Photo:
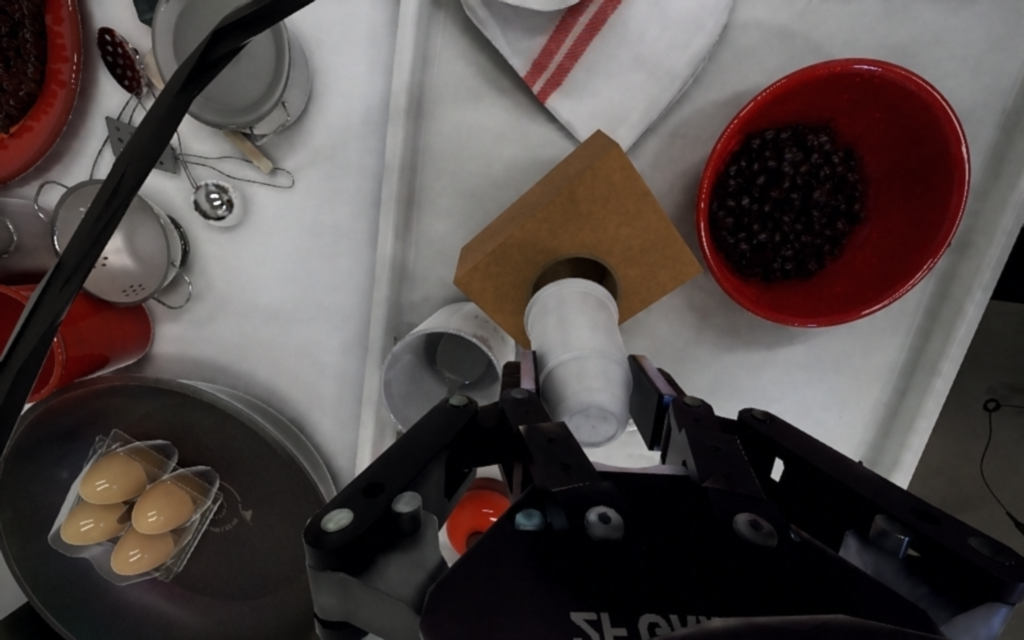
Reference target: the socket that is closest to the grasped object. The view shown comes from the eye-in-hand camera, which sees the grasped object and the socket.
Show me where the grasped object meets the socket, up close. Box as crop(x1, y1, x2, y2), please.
crop(430, 240, 700, 510)
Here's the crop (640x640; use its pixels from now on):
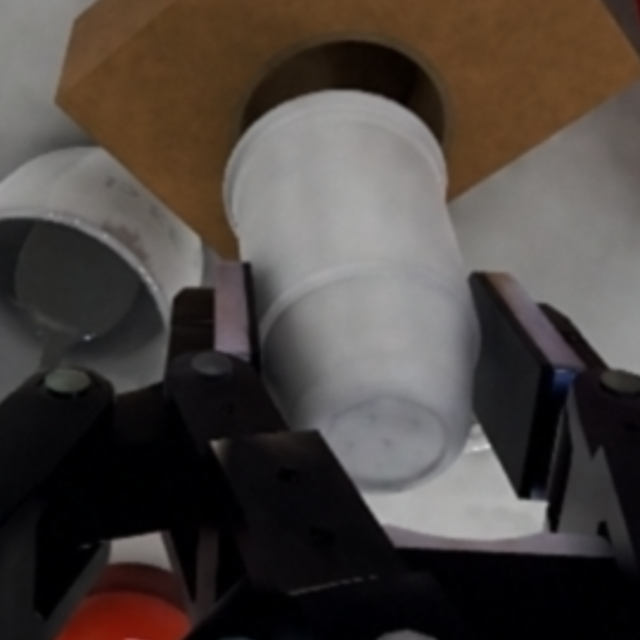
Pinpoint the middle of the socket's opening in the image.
(341, 135)
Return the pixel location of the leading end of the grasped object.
(333, 186)
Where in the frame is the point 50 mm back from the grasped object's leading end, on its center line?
(364, 345)
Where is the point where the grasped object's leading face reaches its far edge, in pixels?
(355, 270)
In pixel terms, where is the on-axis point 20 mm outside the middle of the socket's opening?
(353, 179)
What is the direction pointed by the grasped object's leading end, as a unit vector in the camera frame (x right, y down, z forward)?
[0.02, -0.54, 0.84]
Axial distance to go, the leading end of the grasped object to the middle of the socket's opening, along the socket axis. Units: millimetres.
28.5 mm
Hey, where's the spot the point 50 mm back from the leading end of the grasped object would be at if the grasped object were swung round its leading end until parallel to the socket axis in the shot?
(372, 348)
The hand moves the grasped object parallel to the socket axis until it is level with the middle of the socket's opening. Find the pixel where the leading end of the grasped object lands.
(317, 121)
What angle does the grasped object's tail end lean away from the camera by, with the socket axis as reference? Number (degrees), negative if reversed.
-1
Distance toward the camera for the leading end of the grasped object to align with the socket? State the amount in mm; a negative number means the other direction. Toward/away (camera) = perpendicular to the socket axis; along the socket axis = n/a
-5.3
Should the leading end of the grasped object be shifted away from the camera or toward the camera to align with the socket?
away
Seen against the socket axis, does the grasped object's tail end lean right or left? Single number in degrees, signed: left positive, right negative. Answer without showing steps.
1
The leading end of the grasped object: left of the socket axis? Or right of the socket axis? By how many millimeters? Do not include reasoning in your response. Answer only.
left, 4.7 mm
